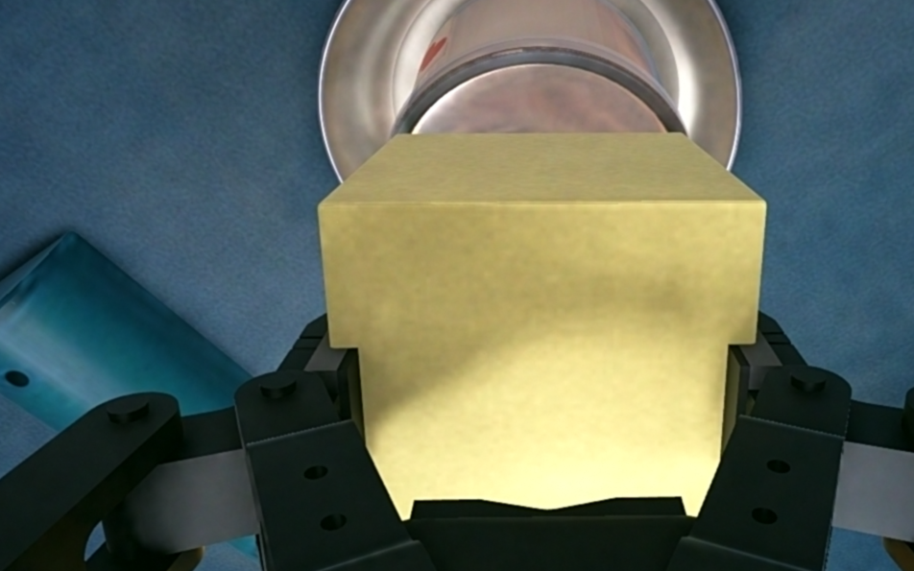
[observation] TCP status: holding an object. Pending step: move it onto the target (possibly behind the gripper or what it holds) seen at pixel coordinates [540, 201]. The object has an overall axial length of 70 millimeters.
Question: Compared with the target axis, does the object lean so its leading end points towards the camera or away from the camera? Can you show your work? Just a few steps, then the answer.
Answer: Leading end at (540, 271)
50 mm back along its center line: (542, 355)
If it were straight, that would be at (542, 419)
The difference has a component of 55.7 px towards the camera
At about 3.69 px/mm, that's 55.7 / 3.69 = 15.1 mm
Its rear end leans asin(15.1 / 50) = 18° that way, so its leading end points away from the camera
Answer: away

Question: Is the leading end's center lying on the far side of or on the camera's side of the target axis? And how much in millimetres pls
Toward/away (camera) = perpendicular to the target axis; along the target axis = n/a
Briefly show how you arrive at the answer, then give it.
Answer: Leading end at (540, 271), target at (540, 201)
Gap along the axis ≈ 16.4 mm
Pushed straight on, it lands at (540, 235)
Its miss has a component of 34.0 px away from the camera
Scale that way ≈ 3.17 px/mm
Offset = 34.0 / 3.17 = 10.7 mm
Answer: far side, 10.7 mm
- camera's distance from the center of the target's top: 20.3 cm
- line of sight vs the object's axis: 19°
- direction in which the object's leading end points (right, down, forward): [-0.02, -0.29, 0.96]
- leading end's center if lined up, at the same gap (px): (540, 235)
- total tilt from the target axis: 18°
